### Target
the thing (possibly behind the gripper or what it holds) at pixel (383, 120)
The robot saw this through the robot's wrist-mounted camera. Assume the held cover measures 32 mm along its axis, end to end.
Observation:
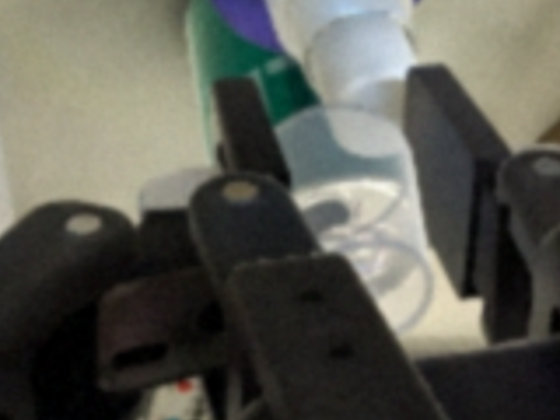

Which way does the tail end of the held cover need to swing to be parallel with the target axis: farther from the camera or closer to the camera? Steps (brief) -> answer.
Leading end at (331, 173)
20 mm back along its center line: (353, 247)
If it were straight, that would be at (357, 265)
The difference has a component of 16.7 px closer to the camera
At about 4.5 px/mm, that's 16.7 / 4.5 = 3.7 mm
Its tail end leans asin(3.7 / 20) = 11° that way, so its leading end points farther from the camera
Answer: Farther
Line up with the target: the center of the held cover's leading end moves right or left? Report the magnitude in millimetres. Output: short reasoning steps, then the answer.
Leading end at (331, 173), target at (383, 120)
Gap along the axis ≈ 10.7 mm
Pushed straight on, it lands at (319, 129)
Its miss has a component of 64.1 px left
Scale that way ≈ 6.03 px/mm
Offset = 64.1 / 6.03 = 10.6 mm
Answer: Right, 10.6 mm
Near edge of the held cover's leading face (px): (309, 106)
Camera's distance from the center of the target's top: 18.5 cm
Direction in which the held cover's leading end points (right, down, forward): [-0.03, -0.37, 0.93]
